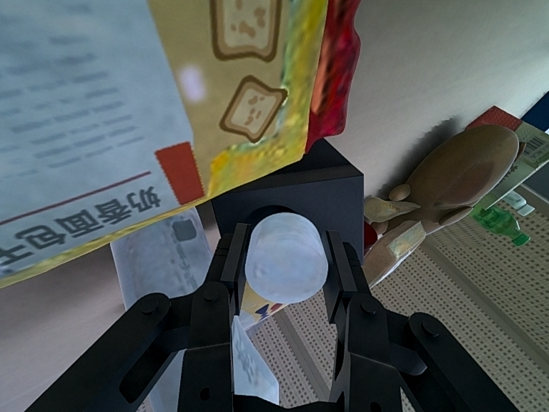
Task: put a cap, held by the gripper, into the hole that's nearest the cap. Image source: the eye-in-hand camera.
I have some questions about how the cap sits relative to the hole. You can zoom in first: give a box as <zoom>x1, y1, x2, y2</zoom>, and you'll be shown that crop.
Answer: <zoom>210, 160, 370, 320</zoom>
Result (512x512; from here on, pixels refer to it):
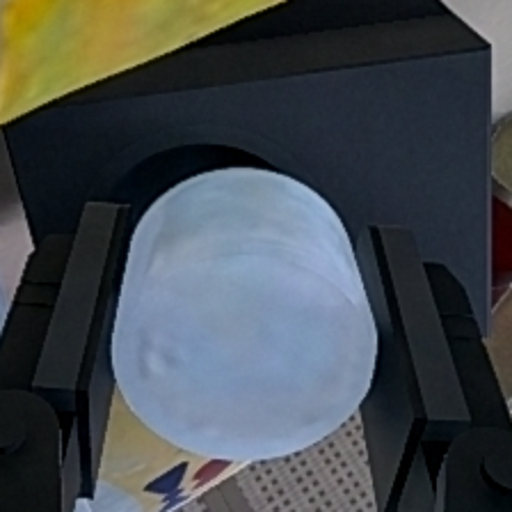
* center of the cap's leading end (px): x=239, y=266
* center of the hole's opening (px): x=204, y=243
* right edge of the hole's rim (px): x=312, y=241
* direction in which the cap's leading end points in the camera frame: [0.01, -0.40, 0.92]
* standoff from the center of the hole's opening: 8.8 mm
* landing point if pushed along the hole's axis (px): x=237, y=239
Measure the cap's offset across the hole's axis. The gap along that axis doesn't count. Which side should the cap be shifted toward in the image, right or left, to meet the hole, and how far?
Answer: Left, 6.0 mm
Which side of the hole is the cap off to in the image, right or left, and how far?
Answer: Right, 6.0 mm
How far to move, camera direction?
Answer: 0.7 mm away from the camera.
